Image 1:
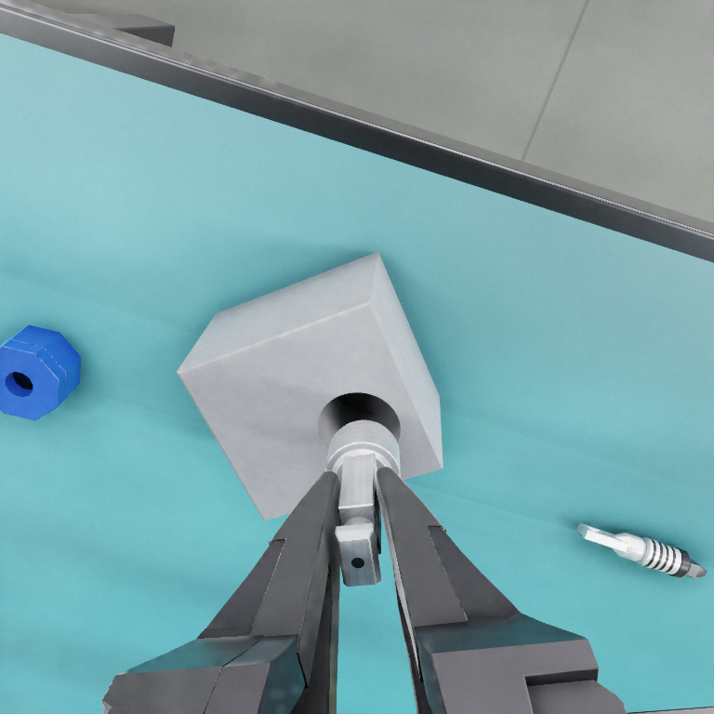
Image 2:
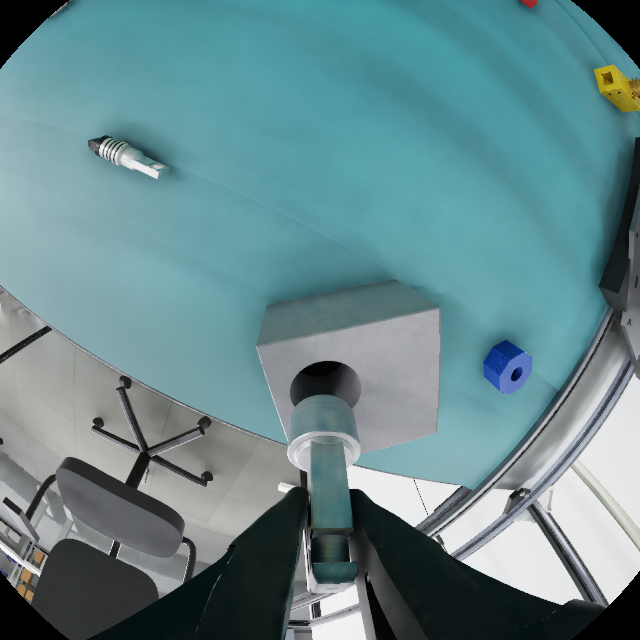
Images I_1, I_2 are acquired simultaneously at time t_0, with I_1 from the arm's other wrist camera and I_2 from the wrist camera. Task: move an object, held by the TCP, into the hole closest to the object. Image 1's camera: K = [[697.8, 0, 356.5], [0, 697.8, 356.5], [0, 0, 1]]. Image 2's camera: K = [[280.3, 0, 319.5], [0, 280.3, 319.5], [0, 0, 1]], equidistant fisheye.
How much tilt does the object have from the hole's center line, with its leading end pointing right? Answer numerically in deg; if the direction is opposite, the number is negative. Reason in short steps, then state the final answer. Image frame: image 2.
Leading end at (322, 416)
50 mm back along its center line: (330, 564)
If it were straight, that would be at (347, 557)
The difference has a component of 18.4 px left
At about 4.72 px/mm, that's 18.4 / 4.72 = 3.9 mm
Its tail end leans asin(3.9 / 50) = 4° that way, so its leading end points right
Final answer: 4
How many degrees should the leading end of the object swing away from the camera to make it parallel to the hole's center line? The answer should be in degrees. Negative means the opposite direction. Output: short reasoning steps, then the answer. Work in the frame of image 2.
Leading end at (322, 416)
50 mm back along its center line: (330, 564)
If it were straight, that would be at (347, 557)
The difference has a component of 5.6 px away from the camera
At about 1.46 px/mm, that's 5.6 / 1.46 = 3.8 mm
Its tail end leans asin(3.8 / 50) = 4° that way, so its leading end points toward the camera
Final answer: 4
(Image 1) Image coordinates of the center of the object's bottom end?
(364, 448)
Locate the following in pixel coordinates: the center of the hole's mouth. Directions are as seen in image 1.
(358, 428)
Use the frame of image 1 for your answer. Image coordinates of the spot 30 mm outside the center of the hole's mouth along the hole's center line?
(350, 484)
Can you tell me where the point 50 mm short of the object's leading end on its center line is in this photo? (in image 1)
(358, 547)
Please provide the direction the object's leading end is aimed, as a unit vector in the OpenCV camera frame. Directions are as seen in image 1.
[0.04, -0.35, 0.94]
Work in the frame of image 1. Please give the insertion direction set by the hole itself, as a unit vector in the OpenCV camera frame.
[0.08, -0.44, 0.89]
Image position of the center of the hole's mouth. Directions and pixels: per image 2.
(326, 392)
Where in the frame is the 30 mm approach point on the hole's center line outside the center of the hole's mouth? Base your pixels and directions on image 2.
(338, 450)
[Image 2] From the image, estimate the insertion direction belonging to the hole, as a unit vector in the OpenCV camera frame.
[-0.10, -0.34, 0.94]
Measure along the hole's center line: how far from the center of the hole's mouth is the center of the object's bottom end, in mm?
13.0 mm
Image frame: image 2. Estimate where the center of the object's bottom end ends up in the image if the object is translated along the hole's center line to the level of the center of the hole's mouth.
(318, 394)
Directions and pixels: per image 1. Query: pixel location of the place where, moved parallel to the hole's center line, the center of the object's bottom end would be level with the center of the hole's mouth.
(367, 426)
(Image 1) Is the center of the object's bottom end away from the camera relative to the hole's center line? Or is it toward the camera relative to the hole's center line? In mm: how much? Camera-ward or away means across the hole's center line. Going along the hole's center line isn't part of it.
toward, 1.5 mm
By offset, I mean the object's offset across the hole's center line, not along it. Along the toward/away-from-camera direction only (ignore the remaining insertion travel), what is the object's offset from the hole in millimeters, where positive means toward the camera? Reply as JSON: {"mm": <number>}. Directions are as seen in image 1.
{"mm": 1.5}
